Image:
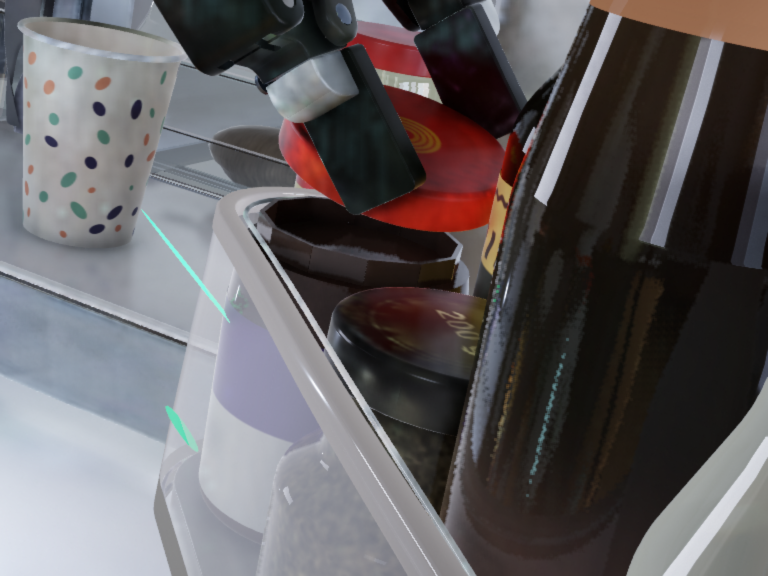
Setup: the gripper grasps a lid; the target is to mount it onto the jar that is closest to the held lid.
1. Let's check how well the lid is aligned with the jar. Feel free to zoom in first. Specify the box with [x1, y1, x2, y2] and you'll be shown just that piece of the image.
[170, 0, 580, 410]
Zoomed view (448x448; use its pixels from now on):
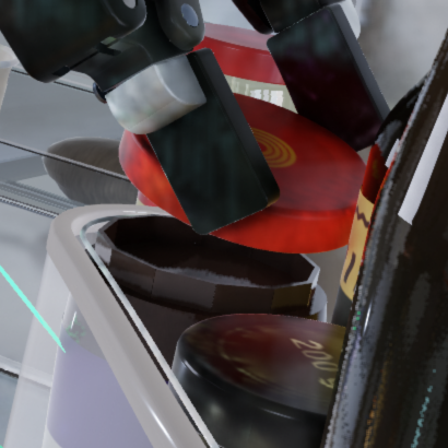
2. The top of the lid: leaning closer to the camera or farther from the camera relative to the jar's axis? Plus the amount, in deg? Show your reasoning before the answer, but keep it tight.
Lower end at [242, 184]
10 mm back along its center line: [254, 149]
If it were straight, that would be at [250, 145]
The difference has a component of 1.7 px closer to the camera
At about 0.79 px/mm, that's 1.7 / 0.79 = 2.2 mm
Its top leans asin(2.2 / 10) = 13° that way, so its lower end points farther from the camera
So: closer, 13°
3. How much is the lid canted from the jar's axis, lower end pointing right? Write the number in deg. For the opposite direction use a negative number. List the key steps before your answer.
Lower end at [242, 184]
10 mm back along its center line: [254, 149]
If it were straight, that would be at [250, 145]
The difference has a component of 4.2 px right
At about 4.05 px/mm, that's 4.2 / 4.05 = 1.0 mm
Its top leans asin(1.0 / 10) = 6° that way, so its lower end points left
So: -6
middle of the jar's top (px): [211, 248]
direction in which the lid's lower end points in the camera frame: [-0.29, 0.81, 0.51]
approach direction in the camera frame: [-0.21, 0.93, 0.31]
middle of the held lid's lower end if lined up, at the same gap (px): [225, 179]
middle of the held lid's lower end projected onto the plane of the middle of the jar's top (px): [227, 252]
